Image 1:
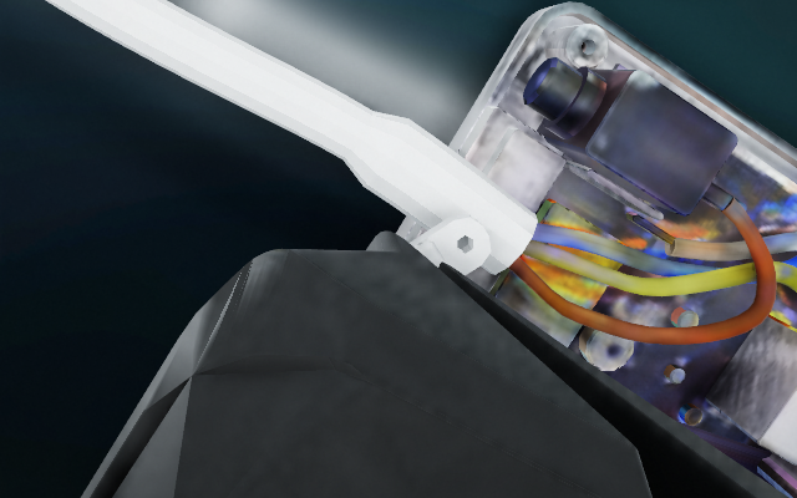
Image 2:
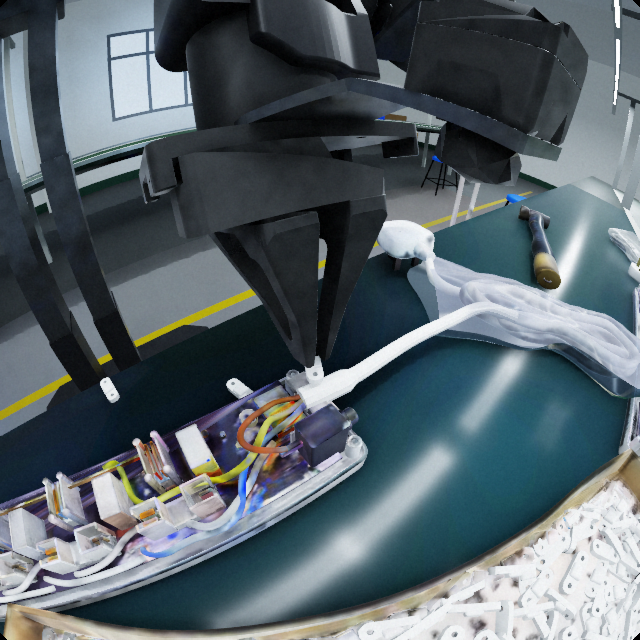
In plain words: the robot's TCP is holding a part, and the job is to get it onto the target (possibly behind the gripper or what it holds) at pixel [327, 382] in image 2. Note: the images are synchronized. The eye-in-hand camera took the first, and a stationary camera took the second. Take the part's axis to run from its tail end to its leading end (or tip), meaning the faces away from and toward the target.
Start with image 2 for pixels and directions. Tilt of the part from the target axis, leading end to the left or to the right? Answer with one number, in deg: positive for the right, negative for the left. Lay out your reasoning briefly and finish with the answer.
Leading end at (312, 366)
10 mm back along its center line: (313, 352)
If it were straight, that would be at (313, 352)
The difference has a component of 0.2 px to the right
At about 2.18 px/mm, that's 0.2 / 2.18 = 0.1 mm
Its tail end leans asin(0.1 / 10) = 1° that way, so its leading end points to the left
=> -1

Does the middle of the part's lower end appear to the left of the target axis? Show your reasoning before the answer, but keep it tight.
Leading end at (312, 366), target at (327, 382)
Gap along the axis ≈ 1.6 mm
Pushed straight on, it lands at (312, 368)
Its miss has a component of 14.7 px to the left
Scale that way ≈ 2.09 px/mm
Offset = 14.7 / 2.09 = 7.0 mm
=> yes

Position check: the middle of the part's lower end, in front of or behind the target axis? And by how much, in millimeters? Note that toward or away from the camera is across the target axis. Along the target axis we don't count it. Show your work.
Image 2: leading end at (312, 366), target at (327, 382)
Image 1: leading end at (420, 266), target at (451, 200)
Let g be the gap along the axis, d the offset away from image 2's camera, and s the offset to the right in image 2
s ≈ -7.0 mm
In image 2 it looks 6.9 mm out along the axis: 0.63 g + 0.78 d + 0.03 s = 6.9
In image 1 it looks 10.1 mm across the axis (down is positive): 0.89 d - 0.45 s = 10.1
Solving: g = 1.6 mm, d = 7.8 mm
=> behind, 7.8 mm
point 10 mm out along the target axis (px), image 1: (466, 213)
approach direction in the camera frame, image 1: [-0.12, -0.24, 0.96]
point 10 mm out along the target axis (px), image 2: (328, 368)
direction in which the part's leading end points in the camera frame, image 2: [-0.04, 0.75, 0.66]
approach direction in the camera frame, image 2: [-0.03, 0.77, 0.64]
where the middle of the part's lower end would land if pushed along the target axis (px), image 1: (418, 263)
